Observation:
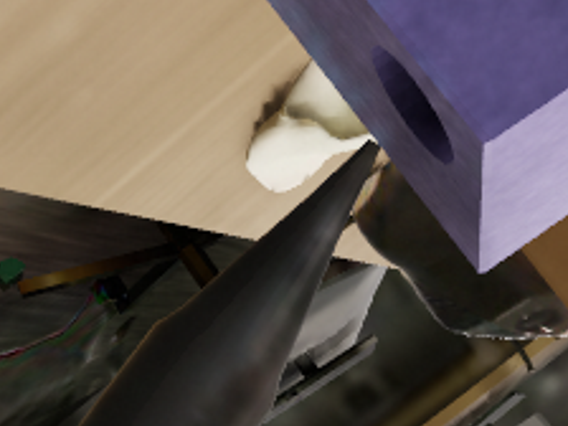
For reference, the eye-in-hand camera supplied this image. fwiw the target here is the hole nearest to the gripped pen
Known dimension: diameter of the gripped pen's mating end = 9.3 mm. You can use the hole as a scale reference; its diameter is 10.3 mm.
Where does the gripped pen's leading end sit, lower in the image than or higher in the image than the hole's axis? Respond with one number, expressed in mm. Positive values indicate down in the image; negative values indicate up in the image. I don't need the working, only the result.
0.8
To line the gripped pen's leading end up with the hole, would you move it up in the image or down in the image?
up
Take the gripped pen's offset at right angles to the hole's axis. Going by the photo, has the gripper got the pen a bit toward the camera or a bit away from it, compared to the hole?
A bit away from the camera, 5.9 mm.
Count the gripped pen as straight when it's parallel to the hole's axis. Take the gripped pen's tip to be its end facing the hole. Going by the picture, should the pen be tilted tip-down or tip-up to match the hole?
tip-down
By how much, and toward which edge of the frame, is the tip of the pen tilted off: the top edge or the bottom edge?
19.8° toward the top edge
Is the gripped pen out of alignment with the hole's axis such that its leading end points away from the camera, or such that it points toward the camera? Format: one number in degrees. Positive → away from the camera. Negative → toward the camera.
4.1
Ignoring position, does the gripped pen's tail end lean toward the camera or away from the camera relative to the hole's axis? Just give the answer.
toward
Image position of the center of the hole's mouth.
[411, 105]
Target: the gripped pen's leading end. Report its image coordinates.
[374, 143]
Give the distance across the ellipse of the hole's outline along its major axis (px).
143 px
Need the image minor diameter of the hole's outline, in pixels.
32 px
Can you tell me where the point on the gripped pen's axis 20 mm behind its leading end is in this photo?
[221, 355]
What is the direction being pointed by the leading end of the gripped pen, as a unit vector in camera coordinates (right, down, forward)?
[0.56, -0.80, 0.19]
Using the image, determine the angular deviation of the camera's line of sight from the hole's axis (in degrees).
77.2°
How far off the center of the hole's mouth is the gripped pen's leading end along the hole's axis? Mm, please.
2.8 mm
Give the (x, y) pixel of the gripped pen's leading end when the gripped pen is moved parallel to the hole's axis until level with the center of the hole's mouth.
[404, 124]
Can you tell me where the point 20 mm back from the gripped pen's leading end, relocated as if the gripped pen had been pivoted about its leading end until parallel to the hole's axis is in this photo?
[156, 289]
